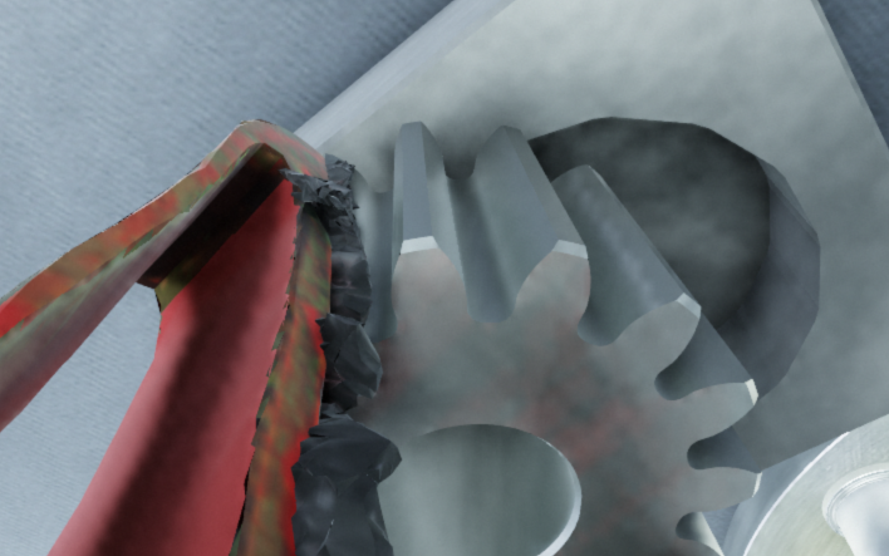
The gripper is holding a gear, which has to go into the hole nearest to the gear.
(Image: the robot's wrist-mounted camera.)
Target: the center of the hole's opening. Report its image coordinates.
x=608, y=316

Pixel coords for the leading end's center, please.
x=448, y=322

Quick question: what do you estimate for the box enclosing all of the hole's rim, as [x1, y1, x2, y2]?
[406, 117, 820, 461]

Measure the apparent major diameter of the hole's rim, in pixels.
417 px

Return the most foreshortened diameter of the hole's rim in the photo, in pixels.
338 px

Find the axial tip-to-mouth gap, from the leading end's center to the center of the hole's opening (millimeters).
5 mm

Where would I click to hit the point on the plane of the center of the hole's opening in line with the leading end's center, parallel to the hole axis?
x=450, y=297

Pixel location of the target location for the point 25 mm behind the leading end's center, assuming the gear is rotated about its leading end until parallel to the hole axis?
x=428, y=521

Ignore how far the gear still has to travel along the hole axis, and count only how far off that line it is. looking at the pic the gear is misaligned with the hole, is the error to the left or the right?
to the left

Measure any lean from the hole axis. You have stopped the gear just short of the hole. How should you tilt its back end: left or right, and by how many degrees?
Left, 7°

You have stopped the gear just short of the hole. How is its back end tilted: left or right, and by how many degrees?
Right, 7°

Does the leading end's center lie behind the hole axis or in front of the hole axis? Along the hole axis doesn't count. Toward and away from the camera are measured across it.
in front

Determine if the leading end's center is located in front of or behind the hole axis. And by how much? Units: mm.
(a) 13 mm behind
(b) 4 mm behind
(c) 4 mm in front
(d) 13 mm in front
c

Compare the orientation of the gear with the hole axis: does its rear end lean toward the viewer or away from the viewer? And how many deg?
toward, 3°

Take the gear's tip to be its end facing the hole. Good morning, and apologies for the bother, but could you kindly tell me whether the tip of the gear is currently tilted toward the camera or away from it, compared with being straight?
Away
